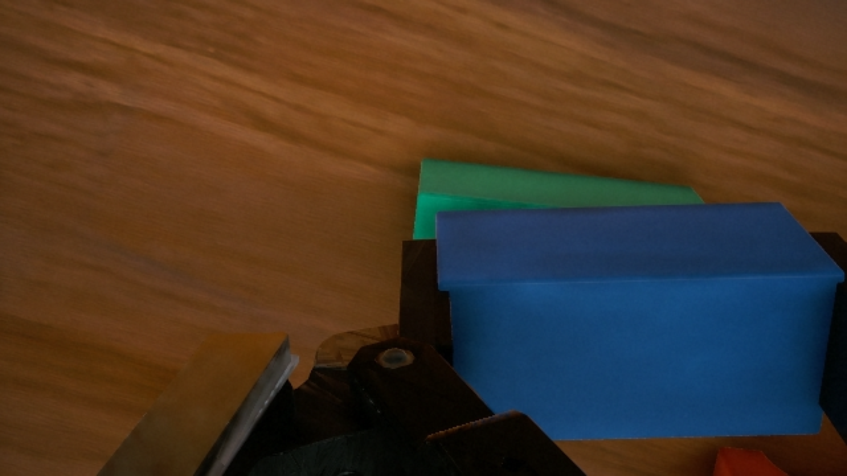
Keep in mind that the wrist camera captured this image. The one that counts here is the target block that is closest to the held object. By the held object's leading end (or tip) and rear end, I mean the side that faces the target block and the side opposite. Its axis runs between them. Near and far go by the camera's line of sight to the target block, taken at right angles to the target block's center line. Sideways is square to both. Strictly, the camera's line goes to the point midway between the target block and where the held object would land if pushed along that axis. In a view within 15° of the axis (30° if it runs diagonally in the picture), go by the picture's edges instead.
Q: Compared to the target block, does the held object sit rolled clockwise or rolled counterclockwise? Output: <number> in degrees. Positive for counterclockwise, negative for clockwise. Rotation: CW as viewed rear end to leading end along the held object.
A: 8
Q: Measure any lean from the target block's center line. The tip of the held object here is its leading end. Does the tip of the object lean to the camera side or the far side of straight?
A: It leans to the camera side, by 6°.
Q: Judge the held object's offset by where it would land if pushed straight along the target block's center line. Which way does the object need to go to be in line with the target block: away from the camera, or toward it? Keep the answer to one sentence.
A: It needs to go away from the camera.
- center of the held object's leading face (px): (604, 279)
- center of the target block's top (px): (562, 279)
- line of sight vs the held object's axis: 28°
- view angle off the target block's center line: 22°
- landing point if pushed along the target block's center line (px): (591, 248)
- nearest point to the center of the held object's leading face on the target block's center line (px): (572, 311)
